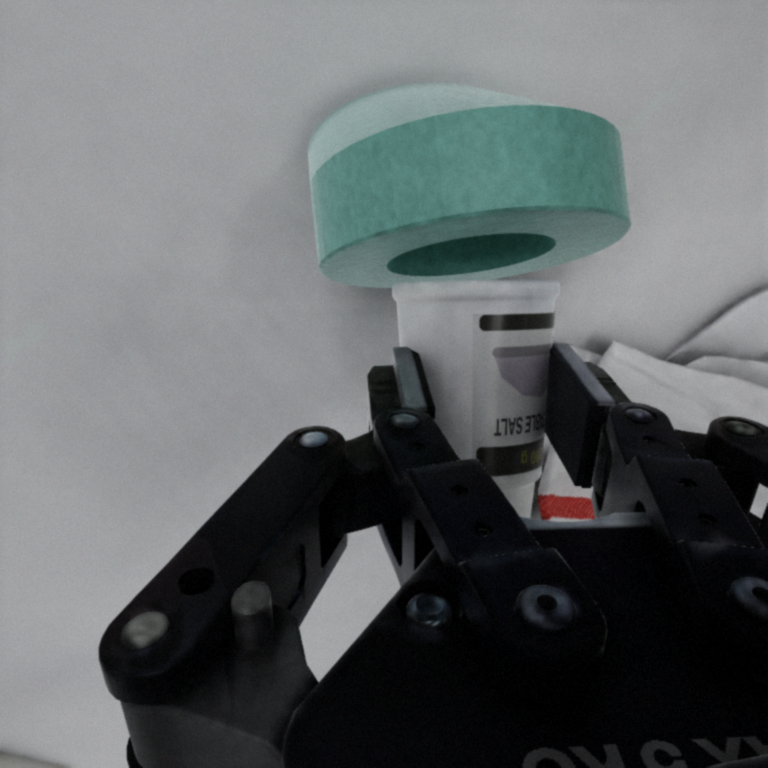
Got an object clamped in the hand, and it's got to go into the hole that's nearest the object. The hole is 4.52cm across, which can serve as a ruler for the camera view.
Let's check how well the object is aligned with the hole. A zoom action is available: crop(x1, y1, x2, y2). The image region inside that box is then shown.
crop(270, 120, 640, 490)
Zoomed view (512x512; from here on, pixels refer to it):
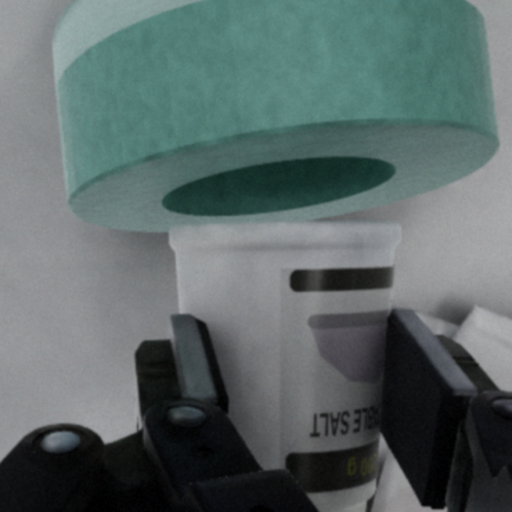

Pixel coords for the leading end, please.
[283, 222]

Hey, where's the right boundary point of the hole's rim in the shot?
[395, 173]

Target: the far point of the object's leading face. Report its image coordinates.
[285, 223]

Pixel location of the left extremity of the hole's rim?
[162, 206]

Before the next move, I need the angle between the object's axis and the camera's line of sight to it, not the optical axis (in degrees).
89.1°

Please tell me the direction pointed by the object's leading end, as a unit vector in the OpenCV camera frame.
[-0.01, -0.99, -0.15]

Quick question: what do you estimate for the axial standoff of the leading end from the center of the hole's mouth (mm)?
6.4 mm

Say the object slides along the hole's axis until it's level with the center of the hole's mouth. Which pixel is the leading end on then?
[279, 189]

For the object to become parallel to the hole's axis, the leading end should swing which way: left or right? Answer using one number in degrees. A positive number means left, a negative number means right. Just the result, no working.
7.2

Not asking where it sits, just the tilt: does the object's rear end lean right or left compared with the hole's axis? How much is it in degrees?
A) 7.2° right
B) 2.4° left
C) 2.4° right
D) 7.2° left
D

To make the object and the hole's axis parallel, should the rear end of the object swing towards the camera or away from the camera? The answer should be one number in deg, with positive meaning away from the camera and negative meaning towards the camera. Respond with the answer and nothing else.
-8.9

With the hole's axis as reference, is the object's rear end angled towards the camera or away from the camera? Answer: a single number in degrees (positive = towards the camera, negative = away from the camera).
-8.9
